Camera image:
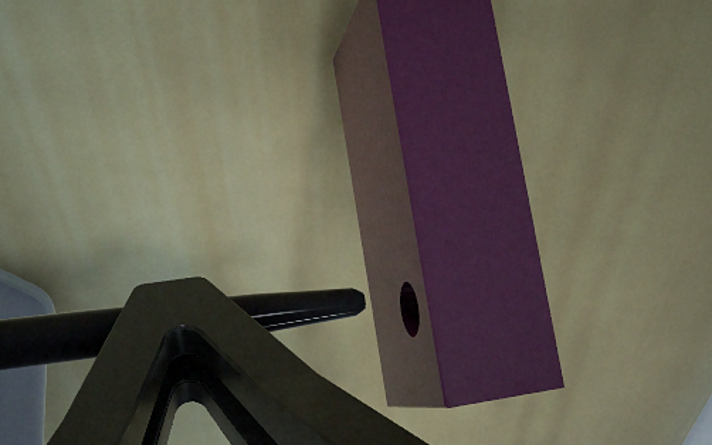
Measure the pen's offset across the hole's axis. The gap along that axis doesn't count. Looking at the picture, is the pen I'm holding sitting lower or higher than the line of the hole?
higher
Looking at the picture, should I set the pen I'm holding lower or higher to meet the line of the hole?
lower
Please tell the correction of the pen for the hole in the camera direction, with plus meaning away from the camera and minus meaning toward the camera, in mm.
+4.1 mm
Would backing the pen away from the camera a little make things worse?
No
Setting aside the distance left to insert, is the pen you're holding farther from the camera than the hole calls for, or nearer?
Nearer
